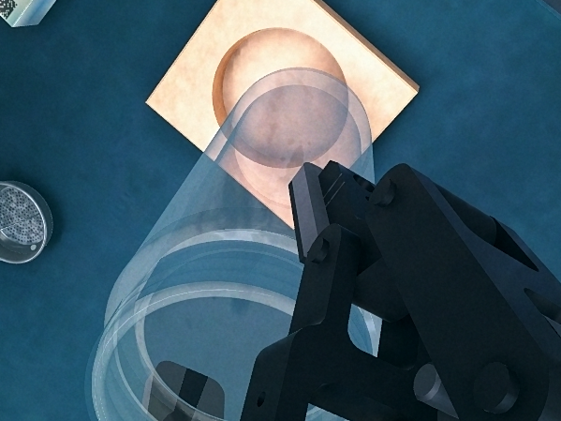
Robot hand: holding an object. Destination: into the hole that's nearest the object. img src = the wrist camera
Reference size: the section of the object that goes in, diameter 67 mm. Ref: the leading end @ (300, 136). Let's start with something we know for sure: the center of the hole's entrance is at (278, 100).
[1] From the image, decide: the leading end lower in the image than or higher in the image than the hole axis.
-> Lower
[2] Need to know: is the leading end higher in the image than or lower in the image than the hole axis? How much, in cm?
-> 1.43 cm lower
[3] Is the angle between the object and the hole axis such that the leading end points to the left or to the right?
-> Left
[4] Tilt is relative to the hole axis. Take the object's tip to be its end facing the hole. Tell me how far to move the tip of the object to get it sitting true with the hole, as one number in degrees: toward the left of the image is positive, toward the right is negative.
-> -8°
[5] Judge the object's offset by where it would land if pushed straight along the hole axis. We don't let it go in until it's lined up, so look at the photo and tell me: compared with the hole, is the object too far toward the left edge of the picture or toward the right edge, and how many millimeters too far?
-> Toward the right edge, 14.0 mm
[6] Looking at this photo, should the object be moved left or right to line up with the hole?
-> It should be moved left.
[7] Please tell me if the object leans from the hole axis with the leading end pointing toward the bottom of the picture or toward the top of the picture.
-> Up
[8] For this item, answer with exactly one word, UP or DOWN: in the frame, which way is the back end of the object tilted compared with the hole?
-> DOWN
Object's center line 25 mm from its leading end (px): (295, 153)
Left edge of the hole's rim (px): (212, 97)
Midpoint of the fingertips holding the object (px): (253, 291)
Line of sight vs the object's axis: 18°
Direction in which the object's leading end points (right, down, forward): [0.08, -0.40, 0.92]
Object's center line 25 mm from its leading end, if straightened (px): (288, 149)
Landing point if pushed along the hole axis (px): (306, 130)
